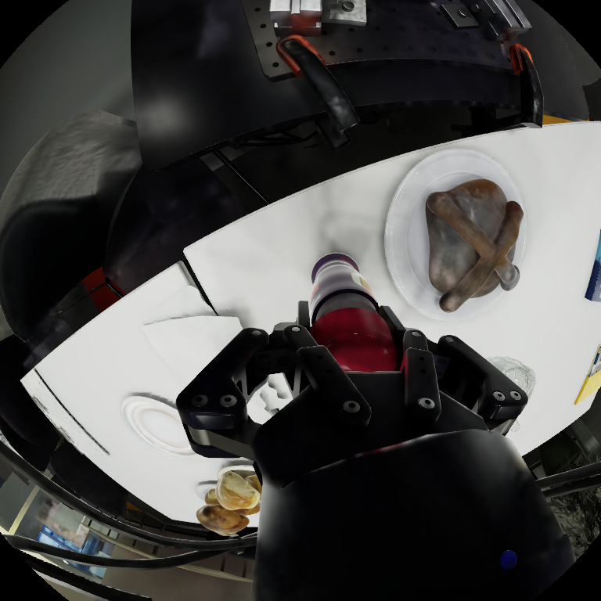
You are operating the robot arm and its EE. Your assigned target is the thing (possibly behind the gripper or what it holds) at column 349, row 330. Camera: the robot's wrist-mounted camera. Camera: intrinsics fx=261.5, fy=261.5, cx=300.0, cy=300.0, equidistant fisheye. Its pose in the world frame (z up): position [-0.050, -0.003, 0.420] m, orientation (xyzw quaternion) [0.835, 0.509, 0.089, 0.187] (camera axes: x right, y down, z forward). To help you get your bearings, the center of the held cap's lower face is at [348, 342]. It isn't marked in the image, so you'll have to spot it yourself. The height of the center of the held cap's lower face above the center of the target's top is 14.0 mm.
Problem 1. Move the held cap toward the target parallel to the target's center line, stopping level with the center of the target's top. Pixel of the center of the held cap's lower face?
[345, 330]
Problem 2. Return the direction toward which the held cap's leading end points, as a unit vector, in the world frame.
[-0.14, 0.05, -0.99]
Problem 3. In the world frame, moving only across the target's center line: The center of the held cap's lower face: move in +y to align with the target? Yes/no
Yes
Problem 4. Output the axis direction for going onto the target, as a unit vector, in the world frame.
[0.00, 0.00, -1.00]
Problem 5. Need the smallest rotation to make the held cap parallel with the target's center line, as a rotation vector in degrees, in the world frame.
[-3, -8, 0]
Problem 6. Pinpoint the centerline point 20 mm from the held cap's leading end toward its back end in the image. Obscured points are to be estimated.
[352, 367]
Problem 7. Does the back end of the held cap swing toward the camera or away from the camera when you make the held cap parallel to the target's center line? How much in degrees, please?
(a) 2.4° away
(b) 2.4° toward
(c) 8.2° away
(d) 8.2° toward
d
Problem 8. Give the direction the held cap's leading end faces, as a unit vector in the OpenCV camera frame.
[0.02, -0.53, 0.85]
